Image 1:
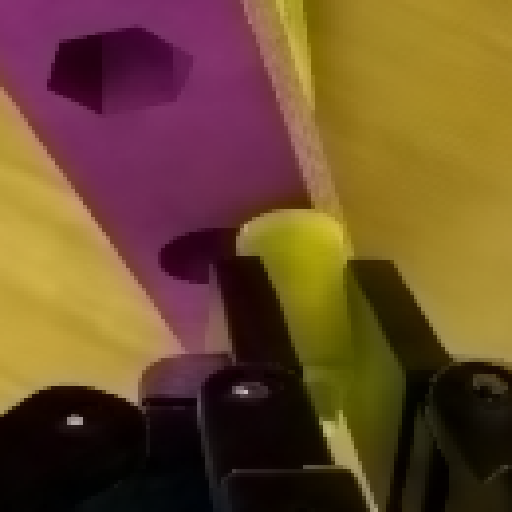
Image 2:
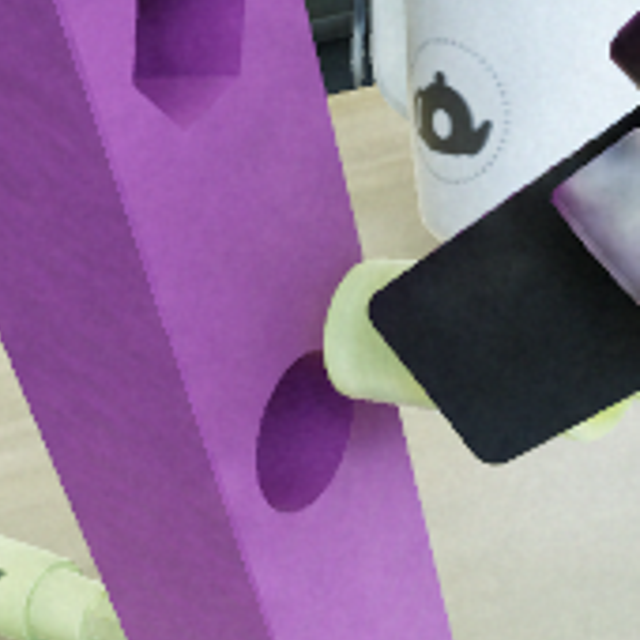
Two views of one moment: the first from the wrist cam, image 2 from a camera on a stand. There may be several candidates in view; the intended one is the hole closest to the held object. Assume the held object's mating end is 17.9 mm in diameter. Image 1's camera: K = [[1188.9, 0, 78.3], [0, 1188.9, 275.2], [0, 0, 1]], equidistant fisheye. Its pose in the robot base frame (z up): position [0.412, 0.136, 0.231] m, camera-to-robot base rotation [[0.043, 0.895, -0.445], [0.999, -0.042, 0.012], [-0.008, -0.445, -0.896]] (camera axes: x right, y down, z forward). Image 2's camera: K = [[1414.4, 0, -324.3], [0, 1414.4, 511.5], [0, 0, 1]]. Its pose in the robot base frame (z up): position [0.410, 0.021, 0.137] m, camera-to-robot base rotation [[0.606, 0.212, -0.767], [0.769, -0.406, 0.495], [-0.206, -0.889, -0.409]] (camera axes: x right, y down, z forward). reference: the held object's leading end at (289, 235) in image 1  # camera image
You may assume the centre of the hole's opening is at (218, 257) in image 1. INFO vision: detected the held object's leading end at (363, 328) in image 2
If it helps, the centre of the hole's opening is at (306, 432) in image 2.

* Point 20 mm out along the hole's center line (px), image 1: (225, 374)
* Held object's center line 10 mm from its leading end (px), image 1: (294, 293)
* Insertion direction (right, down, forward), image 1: [0.00, -0.90, 0.44]
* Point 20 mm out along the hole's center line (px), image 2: (483, 467)
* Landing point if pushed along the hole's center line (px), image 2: (353, 327)
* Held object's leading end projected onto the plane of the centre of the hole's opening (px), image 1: (288, 228)
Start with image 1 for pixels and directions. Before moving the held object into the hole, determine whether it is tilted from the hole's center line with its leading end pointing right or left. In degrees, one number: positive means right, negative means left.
0
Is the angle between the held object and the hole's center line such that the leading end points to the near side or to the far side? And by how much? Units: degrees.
3° to the far side
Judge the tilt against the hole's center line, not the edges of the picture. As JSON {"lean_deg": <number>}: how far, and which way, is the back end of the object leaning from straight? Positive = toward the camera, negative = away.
{"lean_deg": 3}
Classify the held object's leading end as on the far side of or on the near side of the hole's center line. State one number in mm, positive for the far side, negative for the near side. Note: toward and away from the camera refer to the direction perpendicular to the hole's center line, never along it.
-7.6
